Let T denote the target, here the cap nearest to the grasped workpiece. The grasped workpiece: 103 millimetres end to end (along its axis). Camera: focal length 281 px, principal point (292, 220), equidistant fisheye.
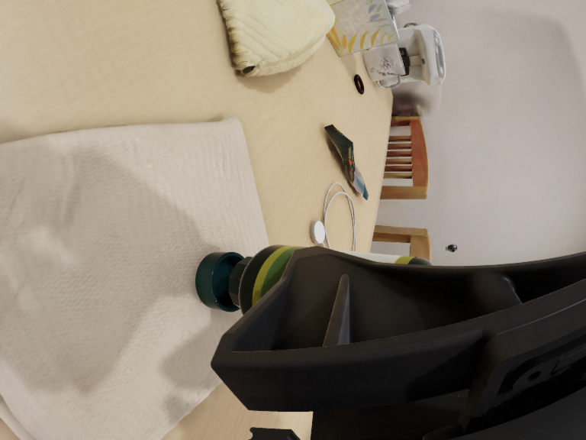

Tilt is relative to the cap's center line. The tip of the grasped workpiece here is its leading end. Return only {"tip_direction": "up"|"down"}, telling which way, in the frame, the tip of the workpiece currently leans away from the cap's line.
{"tip_direction": "up"}
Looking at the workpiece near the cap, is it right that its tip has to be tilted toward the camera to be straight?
Yes
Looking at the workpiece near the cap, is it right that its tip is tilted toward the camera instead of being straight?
No
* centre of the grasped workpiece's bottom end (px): (250, 283)
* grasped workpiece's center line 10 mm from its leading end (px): (261, 286)
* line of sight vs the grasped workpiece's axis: 43°
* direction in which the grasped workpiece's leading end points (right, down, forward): [-0.76, -0.02, 0.65]
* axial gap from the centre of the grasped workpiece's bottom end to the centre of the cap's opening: 16 mm
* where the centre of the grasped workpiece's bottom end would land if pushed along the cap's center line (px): (230, 281)
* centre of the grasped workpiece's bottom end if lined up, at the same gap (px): (252, 283)
